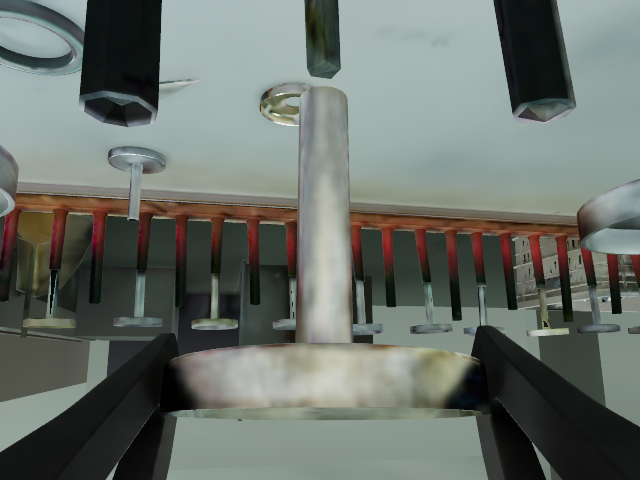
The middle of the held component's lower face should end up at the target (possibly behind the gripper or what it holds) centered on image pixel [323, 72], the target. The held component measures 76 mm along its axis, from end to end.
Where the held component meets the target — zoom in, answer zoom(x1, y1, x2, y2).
zoom(220, 0, 460, 240)
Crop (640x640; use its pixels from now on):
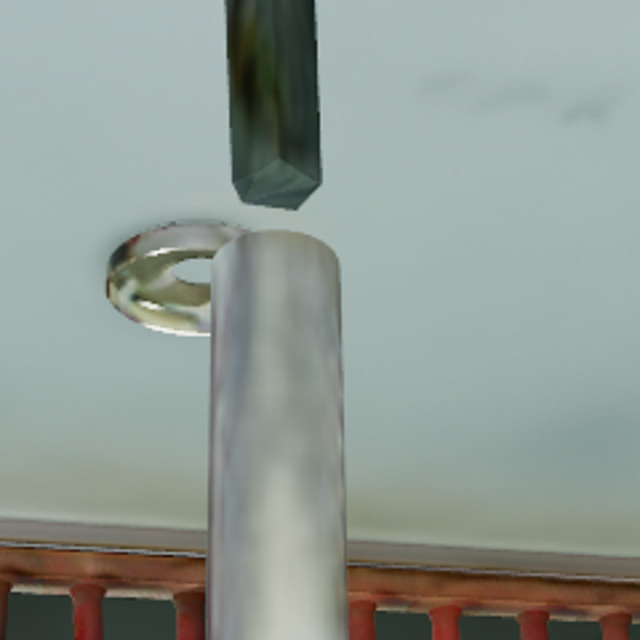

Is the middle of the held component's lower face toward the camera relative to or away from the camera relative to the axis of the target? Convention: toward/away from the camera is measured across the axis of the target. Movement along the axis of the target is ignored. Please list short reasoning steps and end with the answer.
Leading end at (275, 270), target at (276, 192)
Gap along the axis ≈ 9.5 mm
Pushed straight on, it lands at (275, 180)
Its miss has a component of 11.7 px toward the camera
Scale that way ≈ 5.43 px/mm
Offset = 11.7 / 5.43 = 2.2 mm
=> Toward

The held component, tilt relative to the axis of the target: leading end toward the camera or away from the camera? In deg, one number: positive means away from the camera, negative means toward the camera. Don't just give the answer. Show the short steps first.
If it were straight, the held component would be seen about 63° from end-on
It's seen about 55° from end-on
Its tail end leans 63 - 55 = 8° toward the camera, so its leading end points away from the camera
=> 8
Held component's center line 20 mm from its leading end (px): (276, 456)
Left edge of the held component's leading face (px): (211, 270)
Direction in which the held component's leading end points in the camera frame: [0.00, -0.94, 0.35]
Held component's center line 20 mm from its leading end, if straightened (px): (276, 468)
